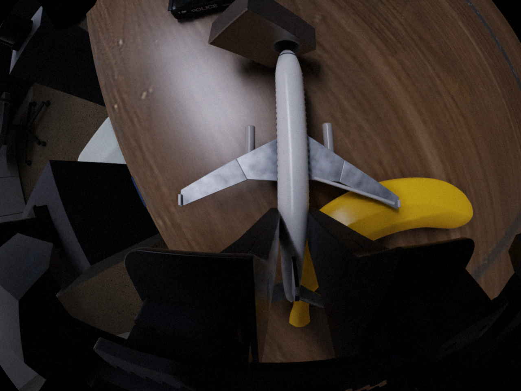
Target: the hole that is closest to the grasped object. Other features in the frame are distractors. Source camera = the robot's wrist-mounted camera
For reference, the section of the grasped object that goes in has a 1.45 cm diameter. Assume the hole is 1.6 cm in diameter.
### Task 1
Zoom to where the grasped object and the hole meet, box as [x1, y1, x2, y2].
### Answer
[240, 10, 340, 110]
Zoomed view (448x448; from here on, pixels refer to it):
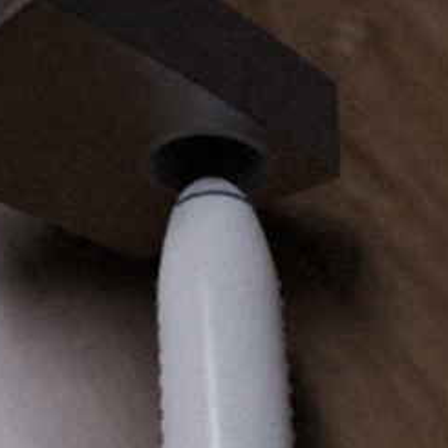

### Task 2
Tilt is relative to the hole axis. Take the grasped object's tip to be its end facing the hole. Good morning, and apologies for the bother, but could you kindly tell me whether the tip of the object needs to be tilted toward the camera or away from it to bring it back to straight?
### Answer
Toward

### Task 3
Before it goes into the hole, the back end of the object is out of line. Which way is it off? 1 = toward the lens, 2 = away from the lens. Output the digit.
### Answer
1

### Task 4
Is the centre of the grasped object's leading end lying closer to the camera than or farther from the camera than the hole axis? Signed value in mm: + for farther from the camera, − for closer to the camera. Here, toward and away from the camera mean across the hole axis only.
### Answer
0.1

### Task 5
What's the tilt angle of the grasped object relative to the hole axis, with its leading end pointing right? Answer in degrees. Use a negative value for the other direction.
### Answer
-5
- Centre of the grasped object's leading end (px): [210, 183]
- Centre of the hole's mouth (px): [209, 167]
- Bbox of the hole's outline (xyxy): [150, 134, 268, 197]
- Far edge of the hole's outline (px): [208, 197]
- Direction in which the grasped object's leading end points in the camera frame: [-0.01, -1.00, 0.02]
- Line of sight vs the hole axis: 55°
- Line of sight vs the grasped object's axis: 50°
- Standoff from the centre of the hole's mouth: 2.6 mm
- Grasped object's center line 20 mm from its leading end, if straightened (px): [206, 306]
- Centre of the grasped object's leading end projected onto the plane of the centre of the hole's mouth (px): [210, 168]
